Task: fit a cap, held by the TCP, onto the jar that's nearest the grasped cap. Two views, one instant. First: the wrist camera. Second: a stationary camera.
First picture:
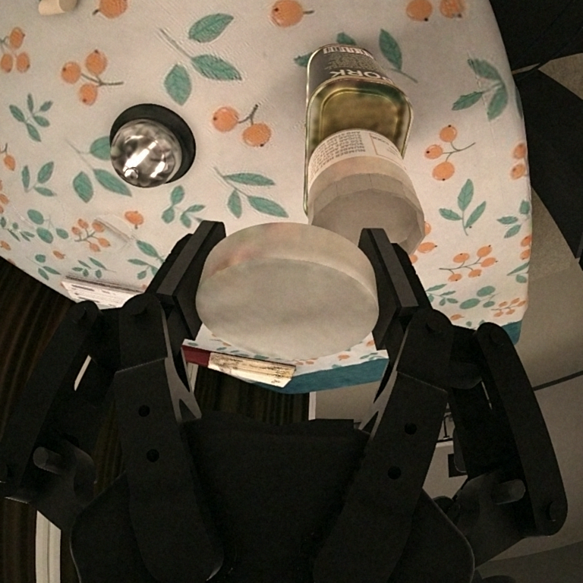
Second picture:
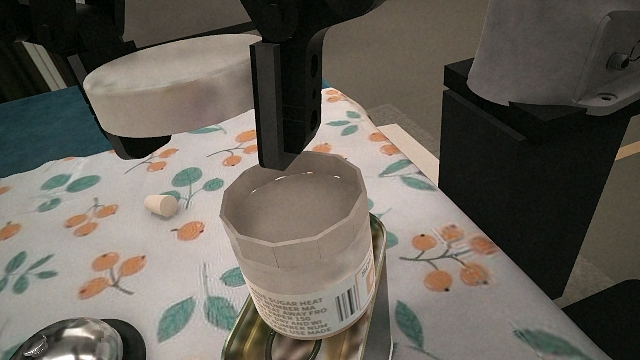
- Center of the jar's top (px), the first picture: (367, 236)
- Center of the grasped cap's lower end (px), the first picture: (288, 288)
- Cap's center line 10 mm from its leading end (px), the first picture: (286, 314)
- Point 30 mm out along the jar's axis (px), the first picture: (376, 300)
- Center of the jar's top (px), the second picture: (292, 191)
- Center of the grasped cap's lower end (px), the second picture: (192, 97)
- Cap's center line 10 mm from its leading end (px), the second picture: (182, 66)
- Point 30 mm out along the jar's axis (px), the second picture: (272, 109)
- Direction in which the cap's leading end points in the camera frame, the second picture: [0.13, 0.83, 0.54]
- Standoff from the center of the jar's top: 31 mm
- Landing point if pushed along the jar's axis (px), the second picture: (221, 174)
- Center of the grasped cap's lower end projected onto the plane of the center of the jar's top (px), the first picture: (292, 221)
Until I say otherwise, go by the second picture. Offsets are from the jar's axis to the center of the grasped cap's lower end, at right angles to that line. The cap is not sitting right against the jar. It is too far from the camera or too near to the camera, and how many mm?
Too far from the camera, by 22 mm.
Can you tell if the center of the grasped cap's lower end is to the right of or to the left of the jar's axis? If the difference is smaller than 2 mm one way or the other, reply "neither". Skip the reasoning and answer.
Left
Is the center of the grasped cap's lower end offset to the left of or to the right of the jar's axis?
Left
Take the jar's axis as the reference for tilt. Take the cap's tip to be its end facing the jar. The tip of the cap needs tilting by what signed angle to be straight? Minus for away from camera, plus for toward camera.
-3°
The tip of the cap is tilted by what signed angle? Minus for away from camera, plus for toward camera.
+3°
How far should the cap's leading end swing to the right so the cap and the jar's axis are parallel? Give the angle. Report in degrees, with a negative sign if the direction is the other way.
+2
